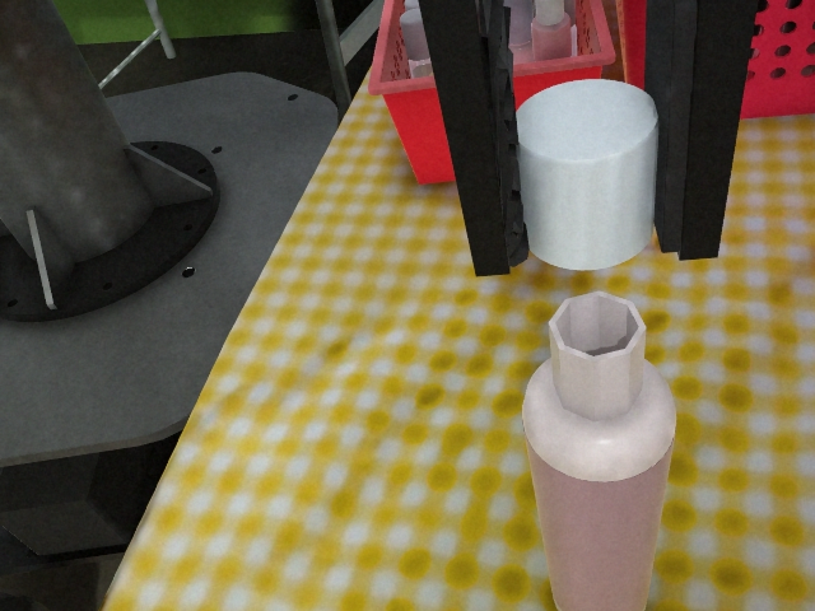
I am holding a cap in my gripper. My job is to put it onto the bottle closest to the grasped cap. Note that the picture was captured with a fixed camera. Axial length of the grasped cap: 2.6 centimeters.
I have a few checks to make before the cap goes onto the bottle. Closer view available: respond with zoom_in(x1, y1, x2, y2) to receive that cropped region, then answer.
zoom_in(430, 100, 780, 450)
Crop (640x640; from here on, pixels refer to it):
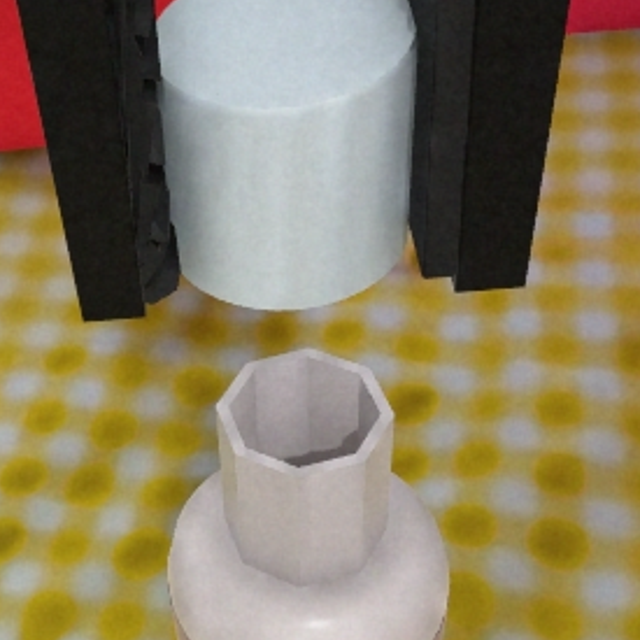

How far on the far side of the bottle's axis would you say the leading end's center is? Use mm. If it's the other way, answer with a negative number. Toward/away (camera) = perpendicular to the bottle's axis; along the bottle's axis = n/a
5.6

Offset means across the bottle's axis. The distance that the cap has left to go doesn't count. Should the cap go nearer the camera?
Yes
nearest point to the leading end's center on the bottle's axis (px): [303, 265]
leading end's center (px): [285, 231]
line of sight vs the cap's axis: 48.9°
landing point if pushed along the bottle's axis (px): [287, 376]

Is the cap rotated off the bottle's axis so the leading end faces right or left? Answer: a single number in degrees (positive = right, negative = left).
0.8
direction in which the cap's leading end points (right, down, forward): [0.20, 0.68, 0.71]
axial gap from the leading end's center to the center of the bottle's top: 23.6 mm
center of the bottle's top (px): [303, 410]
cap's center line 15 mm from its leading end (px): [282, 120]

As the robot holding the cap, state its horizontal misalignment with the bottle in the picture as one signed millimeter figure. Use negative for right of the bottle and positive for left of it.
+1.8 mm
